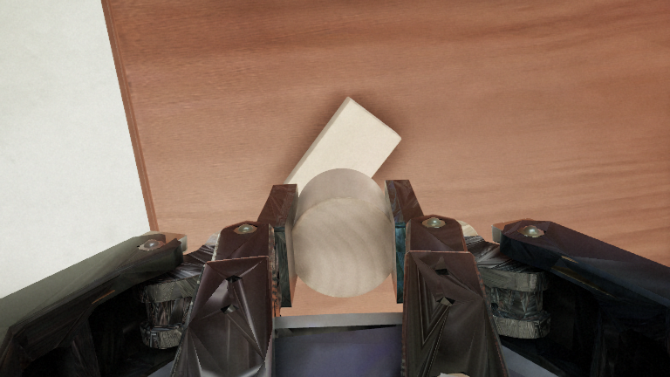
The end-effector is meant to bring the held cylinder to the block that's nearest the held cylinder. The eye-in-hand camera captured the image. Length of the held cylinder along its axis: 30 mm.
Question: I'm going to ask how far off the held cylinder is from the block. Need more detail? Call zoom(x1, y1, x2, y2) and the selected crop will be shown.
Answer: zoom(220, 60, 490, 330)
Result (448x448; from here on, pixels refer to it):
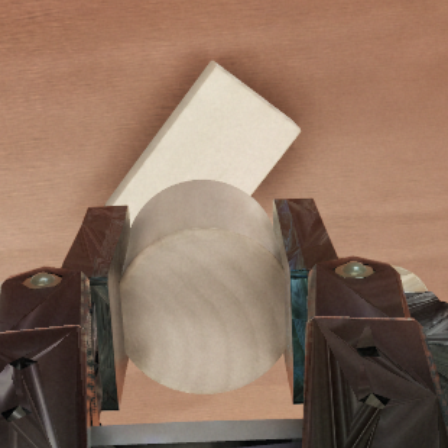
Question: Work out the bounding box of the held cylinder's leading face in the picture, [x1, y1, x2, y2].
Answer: [126, 178, 276, 319]
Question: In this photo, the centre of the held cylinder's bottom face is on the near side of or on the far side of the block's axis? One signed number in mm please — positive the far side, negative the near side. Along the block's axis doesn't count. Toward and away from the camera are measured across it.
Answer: -6.4
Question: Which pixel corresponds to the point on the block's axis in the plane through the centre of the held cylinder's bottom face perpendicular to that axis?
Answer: (214,280)
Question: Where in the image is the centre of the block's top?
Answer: (191,188)
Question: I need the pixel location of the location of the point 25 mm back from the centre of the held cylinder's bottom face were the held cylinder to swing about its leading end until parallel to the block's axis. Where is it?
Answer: (214,304)
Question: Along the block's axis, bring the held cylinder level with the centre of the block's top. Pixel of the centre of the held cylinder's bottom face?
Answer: (182,166)
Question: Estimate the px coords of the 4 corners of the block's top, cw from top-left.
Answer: (216,65), (303,131), (168,302), (82,245)
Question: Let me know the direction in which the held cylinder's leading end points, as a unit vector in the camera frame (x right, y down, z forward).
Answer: [0.01, -0.29, 0.96]
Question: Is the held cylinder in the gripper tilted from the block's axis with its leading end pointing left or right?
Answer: right
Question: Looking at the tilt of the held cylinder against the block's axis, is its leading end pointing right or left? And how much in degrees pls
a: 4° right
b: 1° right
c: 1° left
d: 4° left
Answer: a
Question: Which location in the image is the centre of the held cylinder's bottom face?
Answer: (201,251)
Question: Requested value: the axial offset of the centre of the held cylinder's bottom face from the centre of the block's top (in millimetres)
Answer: 64.8 mm
